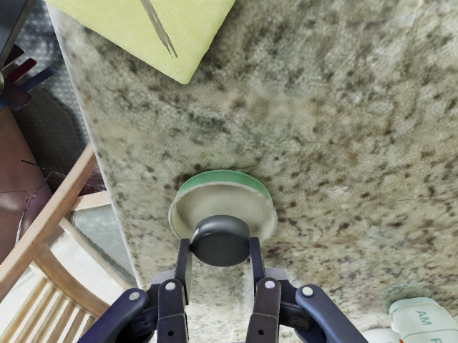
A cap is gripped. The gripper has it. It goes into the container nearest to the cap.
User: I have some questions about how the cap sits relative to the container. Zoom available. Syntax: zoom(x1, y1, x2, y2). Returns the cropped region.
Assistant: zoom(90, 110, 300, 320)
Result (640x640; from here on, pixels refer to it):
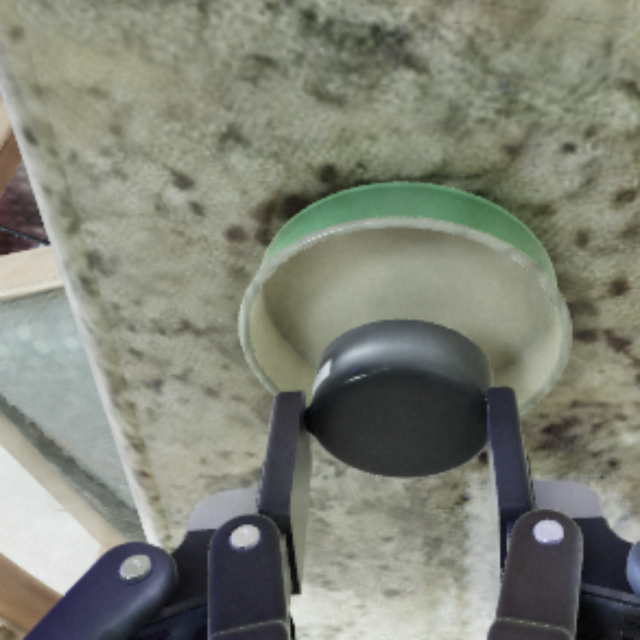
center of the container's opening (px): (405, 346)
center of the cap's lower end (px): (404, 377)
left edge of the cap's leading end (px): (315, 373)
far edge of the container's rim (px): (399, 439)
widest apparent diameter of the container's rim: 315 px
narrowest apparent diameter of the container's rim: 209 px
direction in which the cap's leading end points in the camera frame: [0.01, -0.63, 0.78]
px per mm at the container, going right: 4.5
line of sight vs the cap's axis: 52°
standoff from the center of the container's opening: 2.3 mm
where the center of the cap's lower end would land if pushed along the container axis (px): (404, 369)

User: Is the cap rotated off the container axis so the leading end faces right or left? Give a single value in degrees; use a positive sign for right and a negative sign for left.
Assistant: -1

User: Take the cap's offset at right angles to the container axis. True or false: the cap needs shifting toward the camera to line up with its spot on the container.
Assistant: True

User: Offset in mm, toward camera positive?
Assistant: -8.1 mm
